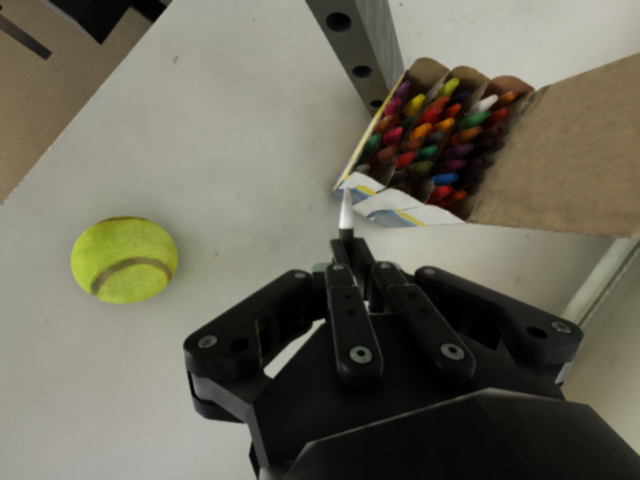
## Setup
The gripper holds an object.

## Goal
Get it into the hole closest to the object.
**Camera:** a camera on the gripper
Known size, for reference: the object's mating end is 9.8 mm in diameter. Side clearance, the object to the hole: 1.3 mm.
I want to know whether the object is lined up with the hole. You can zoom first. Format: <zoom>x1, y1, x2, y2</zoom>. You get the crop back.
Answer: <zoom>190, 0, 500, 310</zoom>
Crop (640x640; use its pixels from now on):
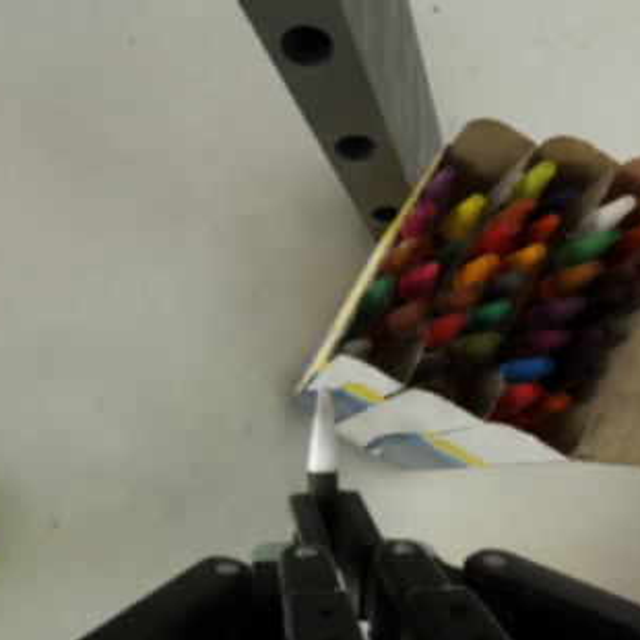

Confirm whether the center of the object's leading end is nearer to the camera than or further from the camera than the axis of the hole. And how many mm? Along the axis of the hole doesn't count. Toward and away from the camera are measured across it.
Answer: 5 mm nearer

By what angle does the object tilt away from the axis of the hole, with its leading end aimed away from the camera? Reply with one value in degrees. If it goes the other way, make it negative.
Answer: -8

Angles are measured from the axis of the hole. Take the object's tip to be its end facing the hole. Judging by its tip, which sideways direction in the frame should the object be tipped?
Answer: Right

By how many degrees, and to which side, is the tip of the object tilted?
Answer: 7° to the left
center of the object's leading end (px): (324, 386)
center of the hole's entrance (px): (355, 148)
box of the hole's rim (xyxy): [335, 135, 377, 160]
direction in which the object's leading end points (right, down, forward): [0.00, -0.99, -0.14]
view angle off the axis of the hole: 59°
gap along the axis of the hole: 72 mm
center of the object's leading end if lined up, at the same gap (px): (324, 389)
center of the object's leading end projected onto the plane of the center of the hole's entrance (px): (357, 138)
